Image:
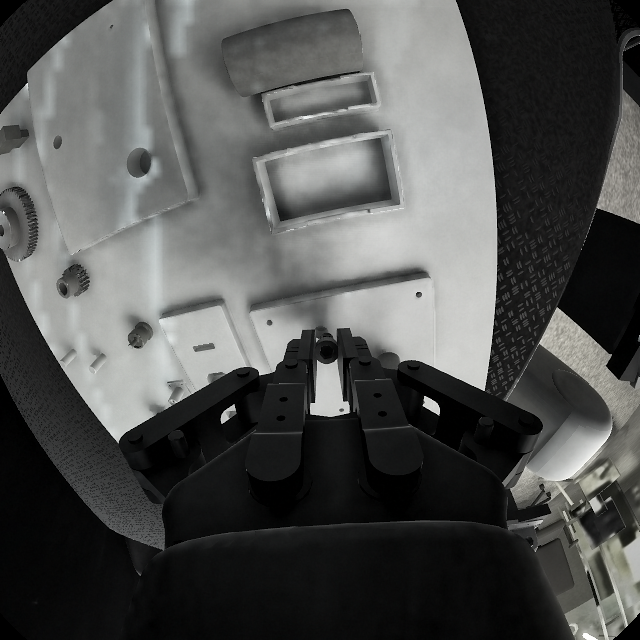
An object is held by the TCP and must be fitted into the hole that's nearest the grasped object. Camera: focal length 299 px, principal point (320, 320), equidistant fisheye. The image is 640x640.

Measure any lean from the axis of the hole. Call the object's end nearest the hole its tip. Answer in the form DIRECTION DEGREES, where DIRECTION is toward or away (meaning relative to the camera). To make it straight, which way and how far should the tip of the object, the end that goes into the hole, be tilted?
toward 20
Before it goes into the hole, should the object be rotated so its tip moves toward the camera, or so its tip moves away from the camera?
It should be rotated so its tip moves toward the camera.
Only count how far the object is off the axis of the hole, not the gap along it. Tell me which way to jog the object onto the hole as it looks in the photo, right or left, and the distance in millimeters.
Left, 4 millimeters
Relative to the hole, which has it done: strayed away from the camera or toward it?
away
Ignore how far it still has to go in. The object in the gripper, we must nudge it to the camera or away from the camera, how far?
To the camera, 2 mm.
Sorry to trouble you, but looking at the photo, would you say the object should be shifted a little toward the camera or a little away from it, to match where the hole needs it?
toward
